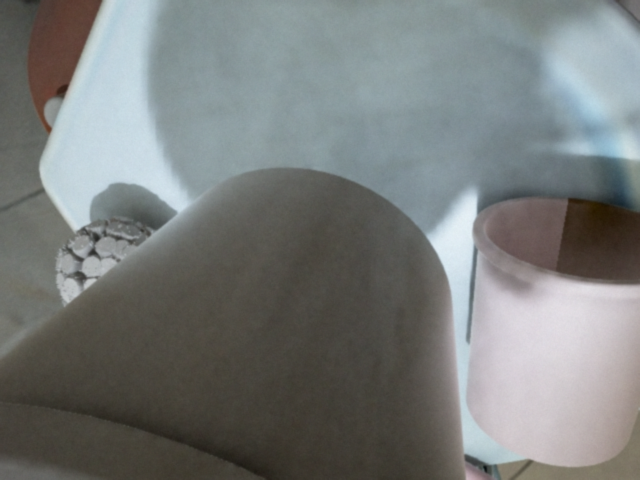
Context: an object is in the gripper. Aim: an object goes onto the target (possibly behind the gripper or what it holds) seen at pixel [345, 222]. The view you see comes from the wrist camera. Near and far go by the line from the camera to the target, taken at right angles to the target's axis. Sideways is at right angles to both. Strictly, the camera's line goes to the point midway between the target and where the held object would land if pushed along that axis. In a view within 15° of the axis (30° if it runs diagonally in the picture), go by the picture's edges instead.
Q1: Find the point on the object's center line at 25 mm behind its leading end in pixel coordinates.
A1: [289, 333]
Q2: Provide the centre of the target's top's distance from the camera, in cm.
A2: 40.1 cm
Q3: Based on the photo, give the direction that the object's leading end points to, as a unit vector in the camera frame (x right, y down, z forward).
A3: [0.23, -0.51, 0.83]
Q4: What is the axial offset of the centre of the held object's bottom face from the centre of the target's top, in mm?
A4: 119.8
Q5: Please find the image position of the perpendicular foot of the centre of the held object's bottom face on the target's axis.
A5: [292, 310]
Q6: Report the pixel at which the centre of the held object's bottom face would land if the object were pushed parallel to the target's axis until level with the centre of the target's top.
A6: [354, 213]
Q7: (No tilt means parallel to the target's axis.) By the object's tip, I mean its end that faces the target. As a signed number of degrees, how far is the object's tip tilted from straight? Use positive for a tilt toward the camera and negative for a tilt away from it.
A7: +7°
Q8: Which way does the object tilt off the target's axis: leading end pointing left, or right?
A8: Left
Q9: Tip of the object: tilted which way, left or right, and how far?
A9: 4° to the left
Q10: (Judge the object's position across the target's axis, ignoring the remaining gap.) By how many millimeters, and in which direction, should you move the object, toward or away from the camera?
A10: 8.4 mm away from the camera
